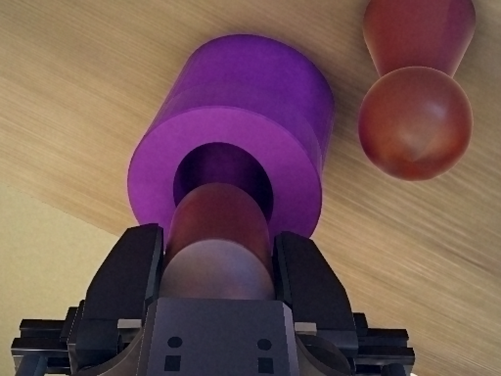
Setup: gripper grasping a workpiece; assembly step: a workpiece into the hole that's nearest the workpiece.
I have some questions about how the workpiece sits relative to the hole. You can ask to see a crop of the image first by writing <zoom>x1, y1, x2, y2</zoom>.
<zoom>130, 50, 390, 310</zoom>
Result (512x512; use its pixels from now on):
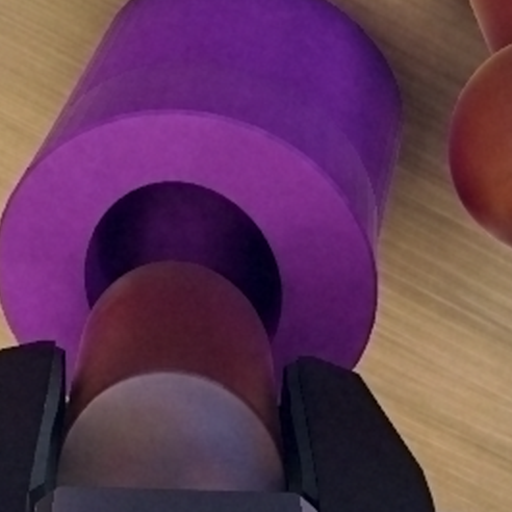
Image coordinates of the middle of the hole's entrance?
[182, 291]
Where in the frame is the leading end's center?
[176, 368]
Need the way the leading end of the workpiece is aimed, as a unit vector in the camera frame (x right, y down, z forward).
[-0.03, -0.40, 0.92]
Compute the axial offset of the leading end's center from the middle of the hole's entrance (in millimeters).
5 mm
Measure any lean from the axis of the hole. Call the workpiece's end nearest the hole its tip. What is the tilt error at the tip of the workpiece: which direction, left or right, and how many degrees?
Left, 6°
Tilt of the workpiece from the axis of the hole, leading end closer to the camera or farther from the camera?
Farther
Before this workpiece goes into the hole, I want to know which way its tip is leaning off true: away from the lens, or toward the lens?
Away from the lens
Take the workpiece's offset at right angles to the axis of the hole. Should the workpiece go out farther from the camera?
No
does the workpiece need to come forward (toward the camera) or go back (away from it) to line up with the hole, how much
forward, 13 mm
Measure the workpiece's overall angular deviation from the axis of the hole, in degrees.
11°
